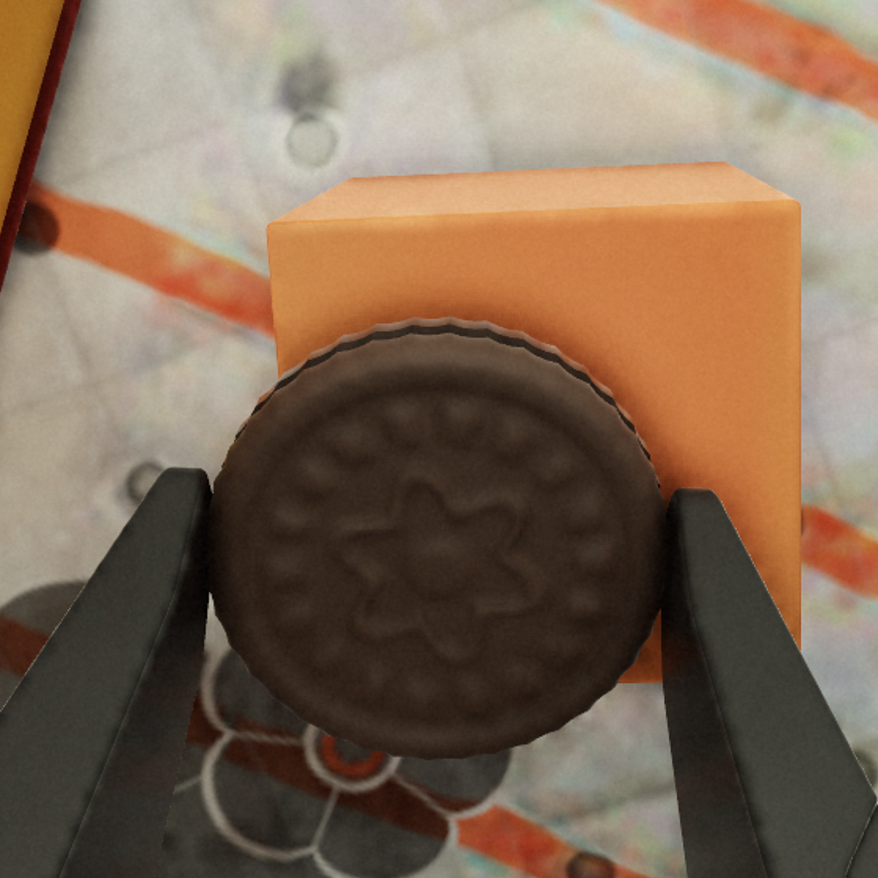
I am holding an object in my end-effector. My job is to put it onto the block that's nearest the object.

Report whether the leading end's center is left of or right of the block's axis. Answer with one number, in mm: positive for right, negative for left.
-10.1
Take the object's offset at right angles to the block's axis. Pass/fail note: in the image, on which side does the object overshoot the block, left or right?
Left
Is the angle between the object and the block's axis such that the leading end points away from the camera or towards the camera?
Towards
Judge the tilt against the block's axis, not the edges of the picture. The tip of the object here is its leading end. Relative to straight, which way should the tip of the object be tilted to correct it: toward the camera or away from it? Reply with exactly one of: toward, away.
away
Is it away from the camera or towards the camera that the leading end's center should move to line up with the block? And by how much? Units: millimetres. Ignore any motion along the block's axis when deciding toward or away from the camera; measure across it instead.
Towards, 6.3 mm
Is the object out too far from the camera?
Yes
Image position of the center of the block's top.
(541, 459)
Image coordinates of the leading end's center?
(440, 524)
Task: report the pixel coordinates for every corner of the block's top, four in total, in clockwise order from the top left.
(261, 221), (805, 197), (804, 683), (301, 696)
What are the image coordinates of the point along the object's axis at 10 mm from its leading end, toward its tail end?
(437, 569)
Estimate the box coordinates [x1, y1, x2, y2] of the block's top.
[261, 197, 805, 696]
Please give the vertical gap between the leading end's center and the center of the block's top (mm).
7.9 mm
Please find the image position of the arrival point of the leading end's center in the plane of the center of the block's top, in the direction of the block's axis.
(446, 499)
